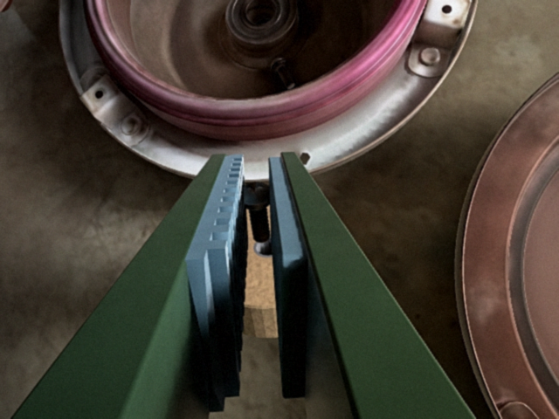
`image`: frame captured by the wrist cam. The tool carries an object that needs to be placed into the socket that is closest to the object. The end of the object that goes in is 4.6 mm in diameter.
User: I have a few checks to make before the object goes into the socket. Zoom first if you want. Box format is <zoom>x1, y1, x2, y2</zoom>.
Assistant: <zoom>170, 160, 360, 350</zoom>
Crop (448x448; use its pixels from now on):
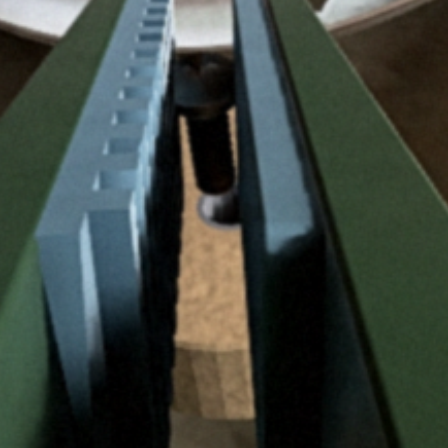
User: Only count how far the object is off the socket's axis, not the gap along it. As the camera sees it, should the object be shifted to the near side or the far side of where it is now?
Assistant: the far side
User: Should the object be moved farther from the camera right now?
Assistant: Yes
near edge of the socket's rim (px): [235, 225]
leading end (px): [216, 183]
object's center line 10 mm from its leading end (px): [206, 112]
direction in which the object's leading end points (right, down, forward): [0.08, 0.80, 0.60]
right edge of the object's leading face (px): [237, 180]
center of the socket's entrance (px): [232, 204]
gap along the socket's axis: 11.0 mm
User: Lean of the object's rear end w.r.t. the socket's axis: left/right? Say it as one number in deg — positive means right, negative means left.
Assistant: -0.7
